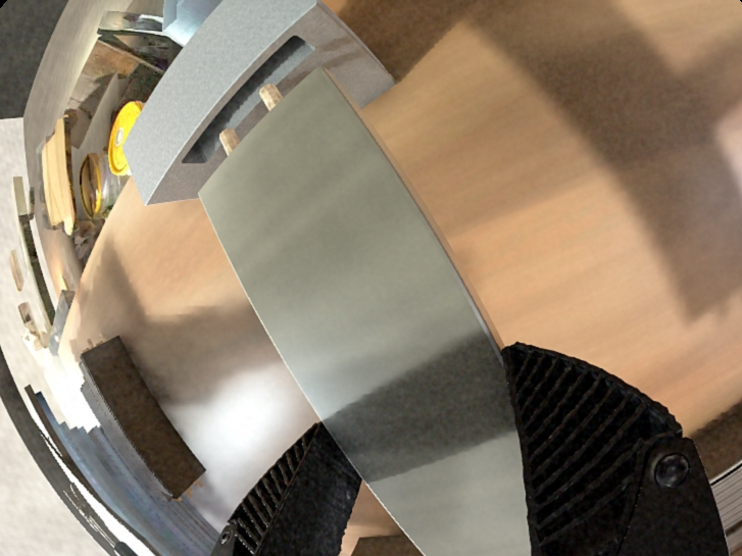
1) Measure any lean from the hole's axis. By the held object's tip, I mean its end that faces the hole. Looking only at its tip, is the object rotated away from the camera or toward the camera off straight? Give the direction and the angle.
Away from the camera, 5°
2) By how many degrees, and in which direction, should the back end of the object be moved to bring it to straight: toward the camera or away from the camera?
5°, away from the camera
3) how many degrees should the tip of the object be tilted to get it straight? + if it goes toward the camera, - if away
+5°
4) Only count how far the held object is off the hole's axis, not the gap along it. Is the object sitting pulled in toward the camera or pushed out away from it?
Pulled in toward the camera, 3.4 mm.
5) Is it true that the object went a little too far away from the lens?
No
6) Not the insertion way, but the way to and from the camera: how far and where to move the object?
3.4 mm farther from the camera
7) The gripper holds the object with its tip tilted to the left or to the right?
The tip is tilted to the right.
